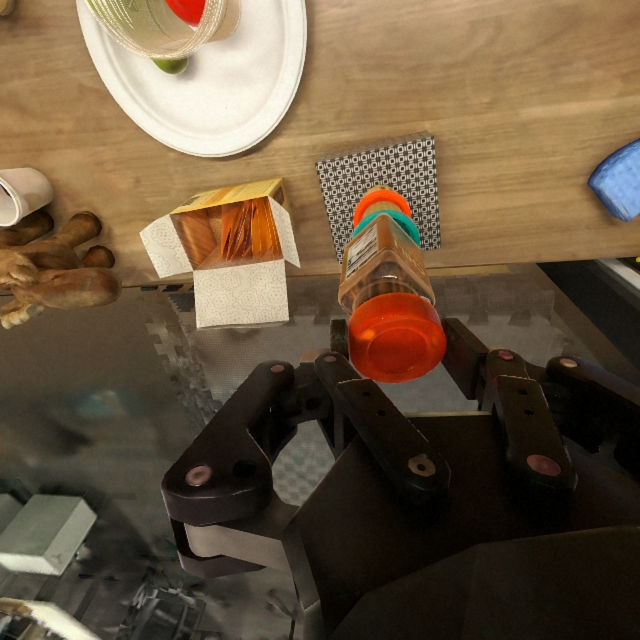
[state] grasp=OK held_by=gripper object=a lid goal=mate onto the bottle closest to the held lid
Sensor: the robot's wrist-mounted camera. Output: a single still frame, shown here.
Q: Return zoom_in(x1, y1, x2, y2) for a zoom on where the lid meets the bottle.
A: zoom_in(310, 230, 450, 370)
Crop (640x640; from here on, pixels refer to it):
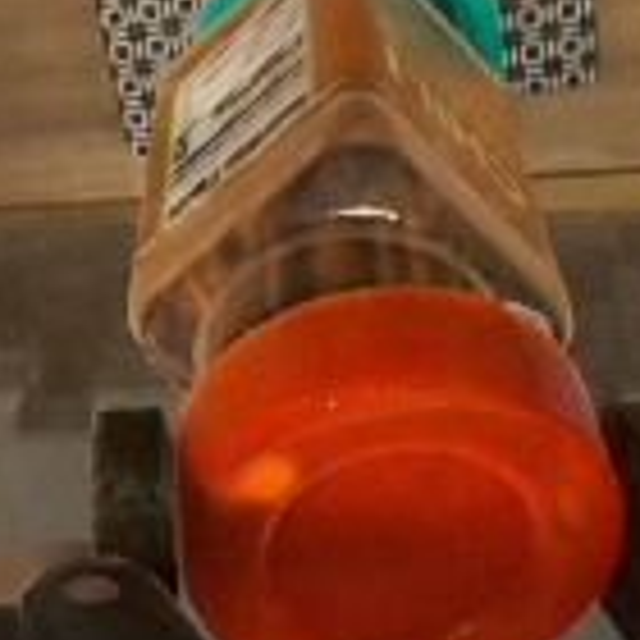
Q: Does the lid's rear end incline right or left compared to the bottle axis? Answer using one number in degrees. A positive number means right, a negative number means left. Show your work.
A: Leading end at [376, 456]
10 mm back along its center line: [392, 522]
If it were straight, that would be at [382, 513]
The difference has a component of 8.7 px right
At about 10.16 px/mm, that's 8.7 / 10.16 = 0.9 mm
Its rear end leans asin(0.9 / 10) = 5° that way, so its leading end points left
Final answer: 5
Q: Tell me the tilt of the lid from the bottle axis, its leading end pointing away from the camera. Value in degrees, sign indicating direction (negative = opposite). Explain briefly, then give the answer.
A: If it were straight, the lid would be seen about 35° from end-on
It's seen about 42° from end-on
Its rear end leans 42 - 35 = 7° away from the camera, so its leading end points towards the camera
Final answer: -7
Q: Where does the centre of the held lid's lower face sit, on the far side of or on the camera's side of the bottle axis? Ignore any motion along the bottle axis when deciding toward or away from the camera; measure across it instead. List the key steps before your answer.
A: Leading end at [376, 456], bottle at [355, 431]
Gap along the axis ≈ 12.2 mm
Pushed straight on, it lands at [370, 394]
Its miss has a component of 35.2 px towards the camera
Scale that way ≈ 7.42 px/mm
Offset = 35.2 / 7.42 = 4.7 mm
Final answer: Camera's side
